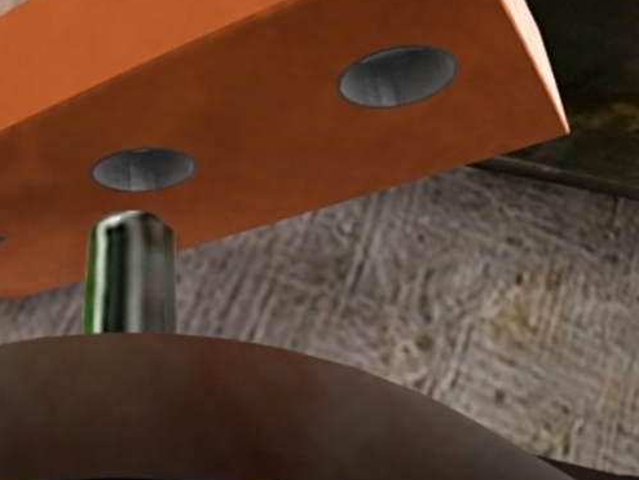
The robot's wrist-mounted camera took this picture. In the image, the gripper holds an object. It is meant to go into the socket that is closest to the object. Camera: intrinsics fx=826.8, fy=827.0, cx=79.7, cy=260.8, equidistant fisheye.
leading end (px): (131, 220)
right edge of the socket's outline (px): (193, 167)
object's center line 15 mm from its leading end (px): (130, 284)
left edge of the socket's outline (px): (93, 174)
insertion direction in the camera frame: [-0.04, -0.95, 0.31]
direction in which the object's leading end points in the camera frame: [0.03, -0.96, 0.27]
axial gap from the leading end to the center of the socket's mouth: 12.9 mm
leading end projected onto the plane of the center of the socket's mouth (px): (128, 169)
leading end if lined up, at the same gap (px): (147, 222)
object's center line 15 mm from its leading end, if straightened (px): (135, 283)
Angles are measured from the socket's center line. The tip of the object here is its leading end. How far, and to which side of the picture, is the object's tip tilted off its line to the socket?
4° to the right
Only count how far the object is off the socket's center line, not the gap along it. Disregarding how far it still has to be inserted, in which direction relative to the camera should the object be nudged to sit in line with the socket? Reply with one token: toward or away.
away
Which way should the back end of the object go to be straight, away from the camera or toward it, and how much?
Toward the camera, 2 degrees.
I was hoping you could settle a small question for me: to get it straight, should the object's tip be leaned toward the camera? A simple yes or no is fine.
No
